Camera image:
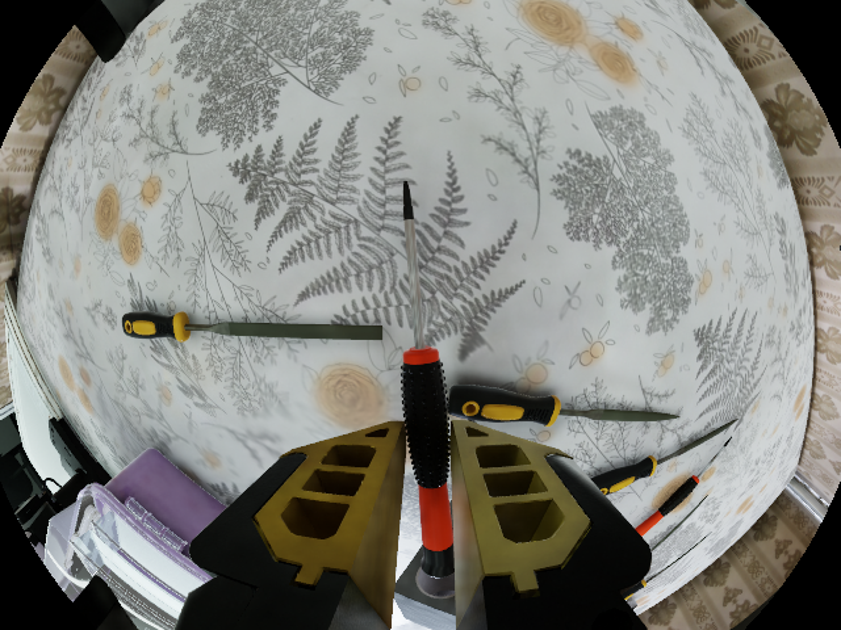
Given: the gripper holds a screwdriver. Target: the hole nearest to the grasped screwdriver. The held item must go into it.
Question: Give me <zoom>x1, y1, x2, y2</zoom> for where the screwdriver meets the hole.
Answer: <zoom>360, 440, 550, 630</zoom>
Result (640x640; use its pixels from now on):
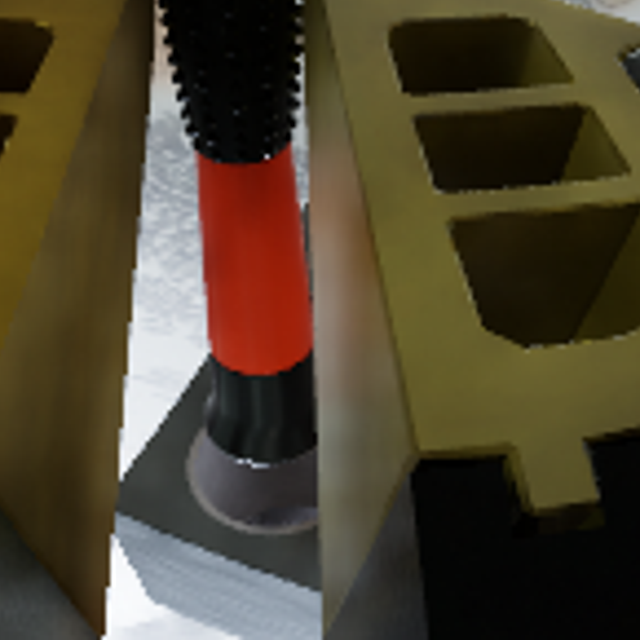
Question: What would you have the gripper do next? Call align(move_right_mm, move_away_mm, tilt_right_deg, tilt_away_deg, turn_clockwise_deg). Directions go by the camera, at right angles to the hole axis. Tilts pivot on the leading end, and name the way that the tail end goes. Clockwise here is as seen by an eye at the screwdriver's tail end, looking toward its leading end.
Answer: align(0.0, 1.9, -2, -9, 0)
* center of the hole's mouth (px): (275, 461)
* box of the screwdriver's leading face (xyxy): [205, 380, 333, 469]
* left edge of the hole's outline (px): (195, 472)
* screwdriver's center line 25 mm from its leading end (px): (257, 293)
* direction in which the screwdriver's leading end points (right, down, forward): [0.09, 0.99, 0.09]
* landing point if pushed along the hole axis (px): (277, 473)
